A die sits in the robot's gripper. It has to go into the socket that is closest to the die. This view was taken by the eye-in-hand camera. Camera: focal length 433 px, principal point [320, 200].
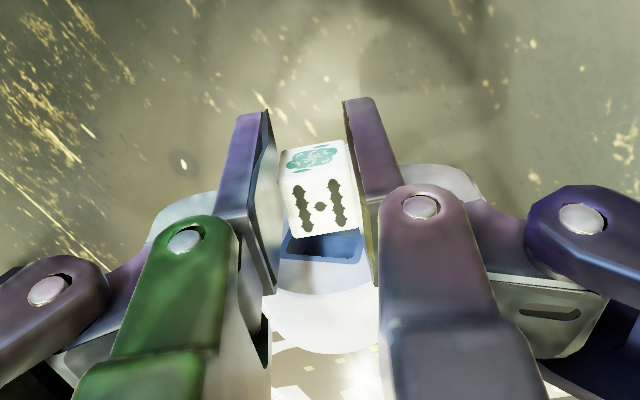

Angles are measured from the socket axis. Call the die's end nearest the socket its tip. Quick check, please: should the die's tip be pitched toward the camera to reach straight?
No

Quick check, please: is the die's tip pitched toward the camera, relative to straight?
Yes

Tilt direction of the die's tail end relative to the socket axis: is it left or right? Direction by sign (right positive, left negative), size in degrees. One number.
-1

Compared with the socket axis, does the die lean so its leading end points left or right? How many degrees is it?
right, 1°

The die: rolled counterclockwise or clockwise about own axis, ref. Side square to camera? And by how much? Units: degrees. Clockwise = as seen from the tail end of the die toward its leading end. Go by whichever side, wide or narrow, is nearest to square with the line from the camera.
clockwise, 4°

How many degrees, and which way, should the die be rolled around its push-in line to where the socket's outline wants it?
18° clockwise.

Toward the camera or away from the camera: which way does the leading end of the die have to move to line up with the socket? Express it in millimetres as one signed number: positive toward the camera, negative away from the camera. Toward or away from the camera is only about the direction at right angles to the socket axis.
-0.2

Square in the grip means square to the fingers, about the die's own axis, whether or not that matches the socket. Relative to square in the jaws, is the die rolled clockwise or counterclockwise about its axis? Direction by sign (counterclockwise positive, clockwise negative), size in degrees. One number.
1
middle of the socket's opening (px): [326, 231]
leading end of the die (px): [325, 215]
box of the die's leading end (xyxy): [292, 193, 361, 241]
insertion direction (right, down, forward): [0.16, 0.79, 0.60]
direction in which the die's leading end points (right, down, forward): [0.18, 0.83, 0.52]
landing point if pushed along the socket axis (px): [328, 231]
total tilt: 5°
